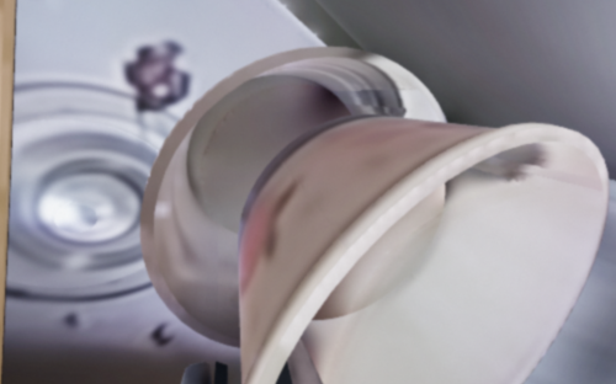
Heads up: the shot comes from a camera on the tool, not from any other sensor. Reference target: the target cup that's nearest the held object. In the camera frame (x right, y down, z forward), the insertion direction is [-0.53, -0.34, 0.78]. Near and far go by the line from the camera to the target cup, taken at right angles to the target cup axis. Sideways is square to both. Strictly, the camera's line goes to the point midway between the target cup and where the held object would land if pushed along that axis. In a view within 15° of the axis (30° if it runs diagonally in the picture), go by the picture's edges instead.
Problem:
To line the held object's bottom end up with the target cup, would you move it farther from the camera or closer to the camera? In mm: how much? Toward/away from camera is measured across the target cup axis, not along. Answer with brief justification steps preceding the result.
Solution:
Leading end at [356, 223], target cup at [339, 218]
Gap along the axis ≈ 2.8 mm
Pushed straight in, it lands at [353, 220]
Its miss has a component of 11.2 px farther from the camera
Scale that way ≈ 1.87 px/mm
Offset = 11.2 / 1.87 = 6.0 mm
Final answer: closer, 6.0 mm
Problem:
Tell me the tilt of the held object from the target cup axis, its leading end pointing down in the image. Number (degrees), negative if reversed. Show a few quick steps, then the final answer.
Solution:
Leading end at [356, 223]
50 mm back along its center line: [435, 304]
If it were straight, that would be at [435, 300]
The difference has a component of 2.9 px down in the image
At about 3.45 px/mm, that's 2.9 / 3.45 = 0.8 mm
Its back end leans asin(0.8 / 50) = 1° that way, so its leading end points up in the image
Final answer: -1
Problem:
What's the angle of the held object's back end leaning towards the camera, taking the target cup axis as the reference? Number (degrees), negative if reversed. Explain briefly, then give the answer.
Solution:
If it were straight, the held object would be seen about 40° from end-on
It's seen about 42° from end-on
Its back end leans 42 - 40 = 2° farther from the camera, so its leading end points closer to the camera
Final answer: -2
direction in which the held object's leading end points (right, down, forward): [-0.53, -0.37, 0.76]
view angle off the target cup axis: 38°
